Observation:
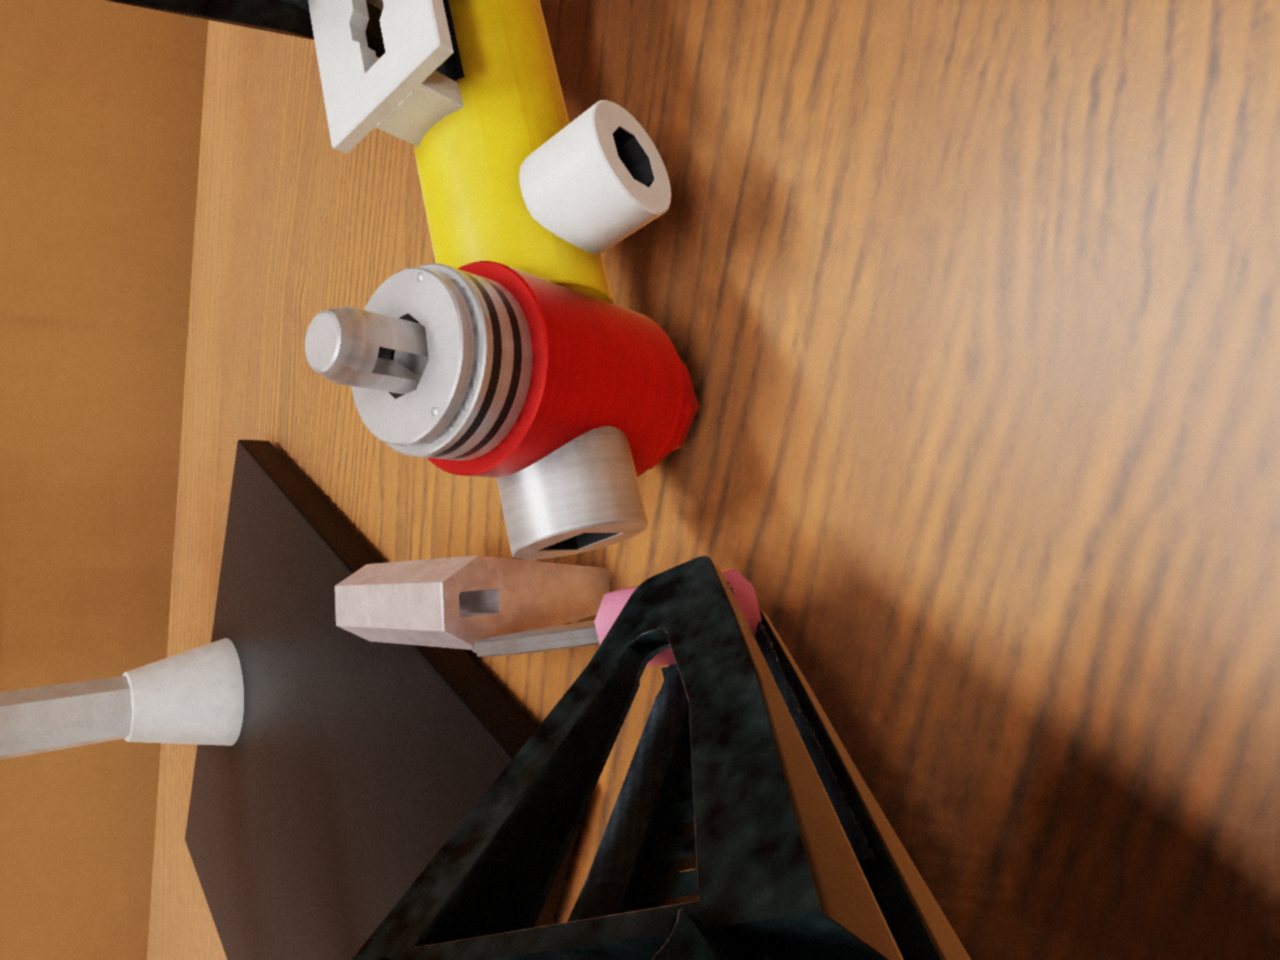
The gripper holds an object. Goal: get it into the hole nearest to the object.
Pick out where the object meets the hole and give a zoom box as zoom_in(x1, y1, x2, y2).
zoom_in(390, 560, 600, 770)
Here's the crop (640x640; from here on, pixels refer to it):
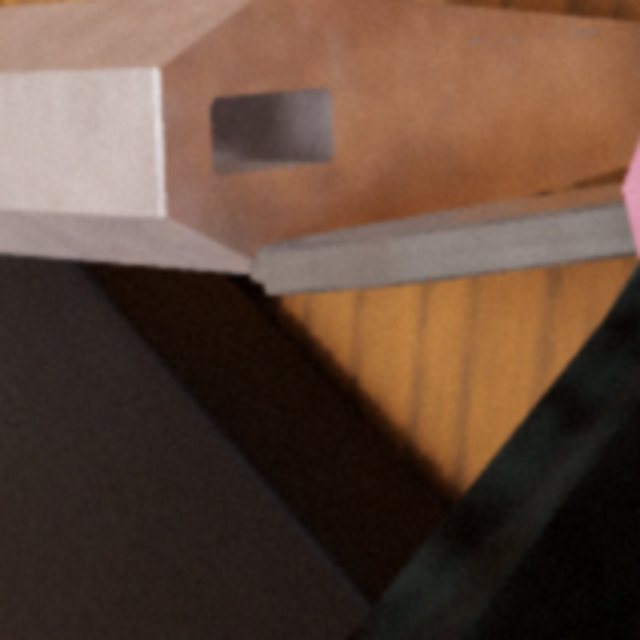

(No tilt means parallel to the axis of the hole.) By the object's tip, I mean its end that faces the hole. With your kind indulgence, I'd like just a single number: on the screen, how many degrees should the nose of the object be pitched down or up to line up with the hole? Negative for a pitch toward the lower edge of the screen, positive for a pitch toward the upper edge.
+7°

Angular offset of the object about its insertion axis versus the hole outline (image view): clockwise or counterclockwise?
counterclockwise

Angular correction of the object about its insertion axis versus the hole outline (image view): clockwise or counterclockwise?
clockwise

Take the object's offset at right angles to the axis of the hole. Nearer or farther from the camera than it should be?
nearer

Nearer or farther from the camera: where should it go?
farther

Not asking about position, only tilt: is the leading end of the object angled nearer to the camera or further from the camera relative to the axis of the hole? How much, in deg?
6 deg nearer

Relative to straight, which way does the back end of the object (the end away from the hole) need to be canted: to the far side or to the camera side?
Camera side

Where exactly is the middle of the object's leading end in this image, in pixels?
(254, 271)

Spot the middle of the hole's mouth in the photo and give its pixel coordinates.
(273, 130)

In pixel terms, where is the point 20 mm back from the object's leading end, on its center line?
(469, 240)

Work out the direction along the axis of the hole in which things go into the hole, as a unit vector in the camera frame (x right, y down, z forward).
[-0.67, 0.11, 0.73]

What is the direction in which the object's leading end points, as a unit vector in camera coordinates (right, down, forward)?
[-0.75, 0.22, 0.63]

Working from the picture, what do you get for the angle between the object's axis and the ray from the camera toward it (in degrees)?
37

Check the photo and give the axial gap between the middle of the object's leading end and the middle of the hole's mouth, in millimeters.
0.2
